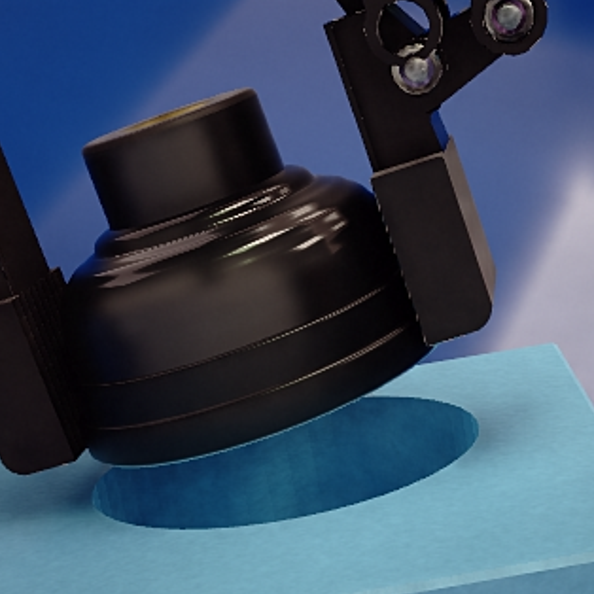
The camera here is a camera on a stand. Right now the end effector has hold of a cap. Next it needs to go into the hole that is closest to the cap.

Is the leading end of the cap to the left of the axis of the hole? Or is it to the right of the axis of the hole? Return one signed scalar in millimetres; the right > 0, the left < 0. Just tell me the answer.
0
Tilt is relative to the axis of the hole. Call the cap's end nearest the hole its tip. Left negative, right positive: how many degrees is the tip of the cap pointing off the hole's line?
10°
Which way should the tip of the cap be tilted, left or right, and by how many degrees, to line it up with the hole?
Left, 10 degrees
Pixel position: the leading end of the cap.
(271, 389)
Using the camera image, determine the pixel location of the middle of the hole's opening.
(287, 456)
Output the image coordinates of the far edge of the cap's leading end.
(265, 351)
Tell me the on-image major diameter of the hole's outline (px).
392 px
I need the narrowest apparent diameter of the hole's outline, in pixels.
113 px
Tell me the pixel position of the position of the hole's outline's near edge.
(299, 517)
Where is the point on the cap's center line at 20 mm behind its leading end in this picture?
(205, 217)
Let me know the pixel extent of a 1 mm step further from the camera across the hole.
2.6
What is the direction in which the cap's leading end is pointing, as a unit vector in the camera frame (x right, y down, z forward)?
[0.31, 0.90, 0.29]
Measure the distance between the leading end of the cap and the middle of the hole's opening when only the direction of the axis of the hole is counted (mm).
8 mm
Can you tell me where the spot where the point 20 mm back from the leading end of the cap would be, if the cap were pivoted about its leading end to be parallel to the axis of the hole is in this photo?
(237, 210)
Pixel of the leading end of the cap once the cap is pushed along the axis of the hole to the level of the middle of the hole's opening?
(284, 455)
